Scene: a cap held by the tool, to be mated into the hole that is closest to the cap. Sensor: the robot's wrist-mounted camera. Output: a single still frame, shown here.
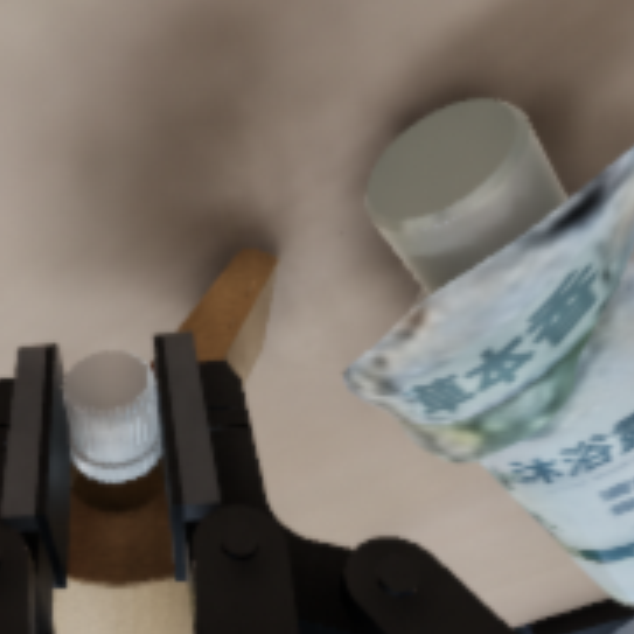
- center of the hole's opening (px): (117, 468)
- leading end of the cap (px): (117, 446)
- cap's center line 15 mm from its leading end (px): (110, 390)
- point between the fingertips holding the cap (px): (110, 402)
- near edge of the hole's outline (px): (118, 512)
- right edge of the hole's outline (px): (170, 467)
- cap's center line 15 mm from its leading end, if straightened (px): (115, 392)
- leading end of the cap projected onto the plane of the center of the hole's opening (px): (118, 493)

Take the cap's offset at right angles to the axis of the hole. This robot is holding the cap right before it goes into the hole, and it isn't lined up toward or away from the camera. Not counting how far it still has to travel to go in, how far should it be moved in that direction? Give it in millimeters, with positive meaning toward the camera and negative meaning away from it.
-6.3 mm

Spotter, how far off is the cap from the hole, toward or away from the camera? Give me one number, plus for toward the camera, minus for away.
+6.3 mm

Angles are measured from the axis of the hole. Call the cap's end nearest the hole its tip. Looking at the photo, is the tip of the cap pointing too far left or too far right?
It's pointing too far right.

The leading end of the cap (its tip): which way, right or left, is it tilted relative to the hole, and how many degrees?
Right, 4°
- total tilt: 4°
